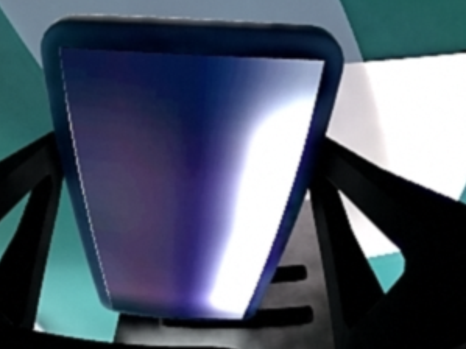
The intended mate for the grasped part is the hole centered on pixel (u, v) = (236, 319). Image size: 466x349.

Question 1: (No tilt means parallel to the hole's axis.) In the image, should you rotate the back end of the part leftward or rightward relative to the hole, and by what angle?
Leftward, 5°
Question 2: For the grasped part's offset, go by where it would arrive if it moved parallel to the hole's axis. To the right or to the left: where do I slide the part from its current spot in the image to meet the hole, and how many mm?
To the right, 33 mm
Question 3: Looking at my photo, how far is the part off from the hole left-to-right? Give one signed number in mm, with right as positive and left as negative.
-33 mm
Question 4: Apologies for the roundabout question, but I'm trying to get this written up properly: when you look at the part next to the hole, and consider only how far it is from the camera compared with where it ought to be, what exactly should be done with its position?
Move it closer to the camera
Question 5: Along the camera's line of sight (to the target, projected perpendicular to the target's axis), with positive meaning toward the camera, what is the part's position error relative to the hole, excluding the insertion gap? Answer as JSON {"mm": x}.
{"mm": -3}
